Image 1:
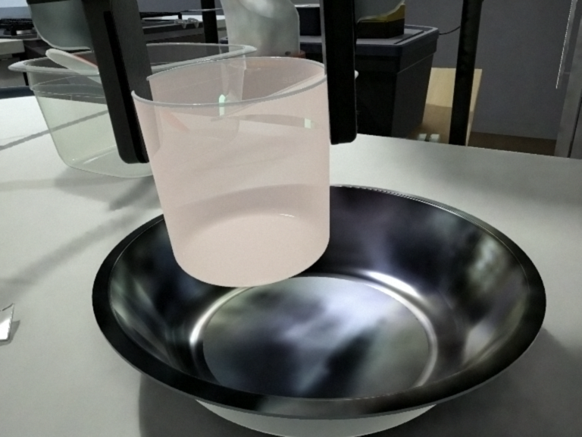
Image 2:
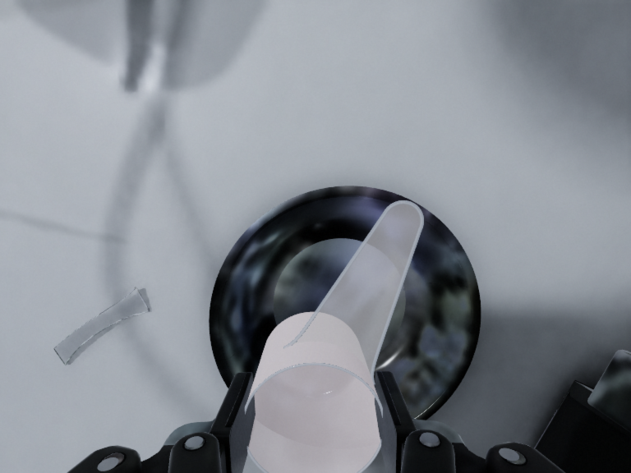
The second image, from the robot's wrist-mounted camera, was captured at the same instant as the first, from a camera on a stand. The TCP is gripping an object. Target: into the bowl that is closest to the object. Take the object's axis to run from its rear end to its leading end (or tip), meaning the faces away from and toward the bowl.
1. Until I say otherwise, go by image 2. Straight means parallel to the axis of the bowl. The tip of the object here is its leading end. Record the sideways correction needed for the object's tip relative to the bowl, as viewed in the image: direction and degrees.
Left, 4°
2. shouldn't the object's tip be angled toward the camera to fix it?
no
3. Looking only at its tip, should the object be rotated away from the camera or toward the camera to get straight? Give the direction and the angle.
Away from the camera, 3°
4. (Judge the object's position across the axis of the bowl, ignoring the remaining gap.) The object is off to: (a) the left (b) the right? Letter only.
a
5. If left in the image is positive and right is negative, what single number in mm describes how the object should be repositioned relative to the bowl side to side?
-20.0 mm
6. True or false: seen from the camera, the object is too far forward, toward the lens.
False
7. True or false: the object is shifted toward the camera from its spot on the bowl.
False
